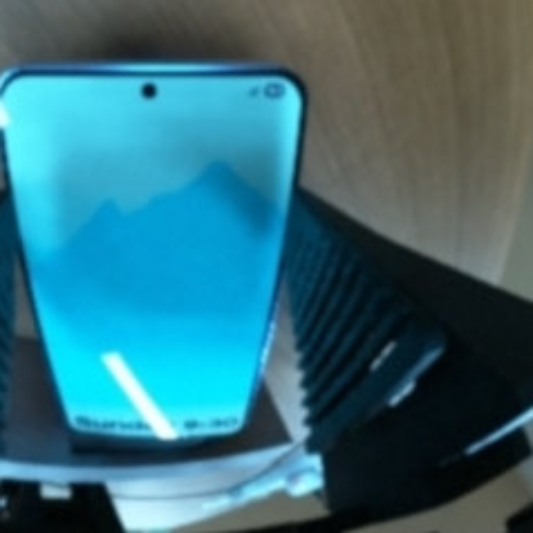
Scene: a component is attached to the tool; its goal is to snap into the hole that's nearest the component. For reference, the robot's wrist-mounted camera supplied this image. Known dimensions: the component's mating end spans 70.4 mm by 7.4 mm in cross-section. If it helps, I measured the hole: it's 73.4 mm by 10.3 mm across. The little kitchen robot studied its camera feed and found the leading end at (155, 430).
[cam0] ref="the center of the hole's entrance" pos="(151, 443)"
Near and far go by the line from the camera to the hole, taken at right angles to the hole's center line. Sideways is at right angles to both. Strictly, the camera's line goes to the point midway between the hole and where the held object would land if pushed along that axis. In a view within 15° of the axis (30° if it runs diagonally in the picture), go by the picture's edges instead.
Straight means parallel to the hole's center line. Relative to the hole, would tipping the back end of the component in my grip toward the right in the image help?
Yes
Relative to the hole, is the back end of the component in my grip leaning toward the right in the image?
No
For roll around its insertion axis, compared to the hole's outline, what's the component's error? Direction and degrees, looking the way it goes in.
Clockwise 15°
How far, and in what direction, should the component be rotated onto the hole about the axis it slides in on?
15 degrees counterclockwise
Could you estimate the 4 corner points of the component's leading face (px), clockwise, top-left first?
(79, 419), (232, 420), (234, 434), (76, 433)
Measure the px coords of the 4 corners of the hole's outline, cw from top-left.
(67, 432), (217, 429), (224, 446), (70, 453)
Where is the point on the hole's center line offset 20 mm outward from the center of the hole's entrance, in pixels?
(173, 427)
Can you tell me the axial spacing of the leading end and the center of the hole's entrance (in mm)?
14
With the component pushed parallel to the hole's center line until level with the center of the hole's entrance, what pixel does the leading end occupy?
(141, 441)
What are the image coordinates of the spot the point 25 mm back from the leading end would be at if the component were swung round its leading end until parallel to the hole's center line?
(185, 406)
